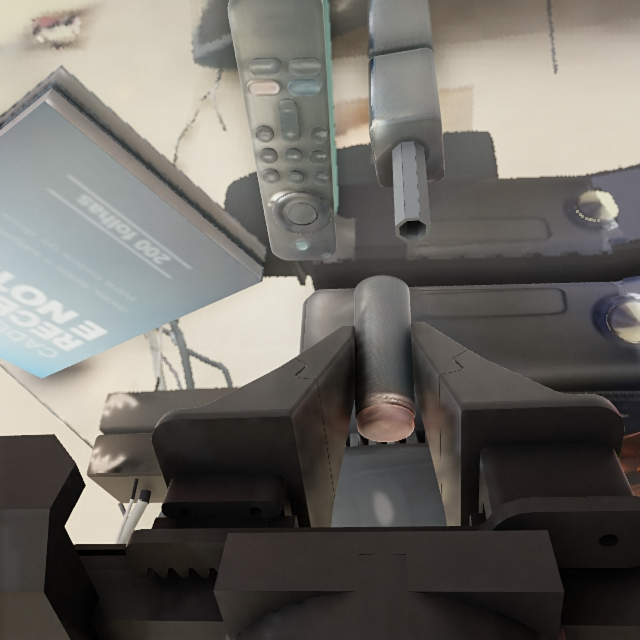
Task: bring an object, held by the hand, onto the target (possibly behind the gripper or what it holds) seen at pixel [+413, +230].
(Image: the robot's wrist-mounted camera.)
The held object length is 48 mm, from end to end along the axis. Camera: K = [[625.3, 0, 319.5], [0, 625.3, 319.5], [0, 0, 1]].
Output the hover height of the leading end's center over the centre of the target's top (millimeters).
31.6
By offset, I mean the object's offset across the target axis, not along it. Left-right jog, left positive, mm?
-11.0 mm
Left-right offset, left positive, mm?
11.0 mm
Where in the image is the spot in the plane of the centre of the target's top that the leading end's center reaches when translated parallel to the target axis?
[380, 219]
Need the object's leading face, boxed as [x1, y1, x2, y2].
[354, 275, 409, 309]
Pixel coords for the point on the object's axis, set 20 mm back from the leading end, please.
[383, 346]
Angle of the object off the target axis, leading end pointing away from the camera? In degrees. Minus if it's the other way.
1
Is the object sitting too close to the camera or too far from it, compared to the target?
Too close
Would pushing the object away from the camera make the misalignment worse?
No
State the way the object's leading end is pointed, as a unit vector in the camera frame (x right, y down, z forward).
[0.04, -0.81, 0.59]
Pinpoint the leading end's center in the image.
[381, 293]
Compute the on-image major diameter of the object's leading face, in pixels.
55
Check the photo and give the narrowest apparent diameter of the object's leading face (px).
34
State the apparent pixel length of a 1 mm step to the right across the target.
2.9
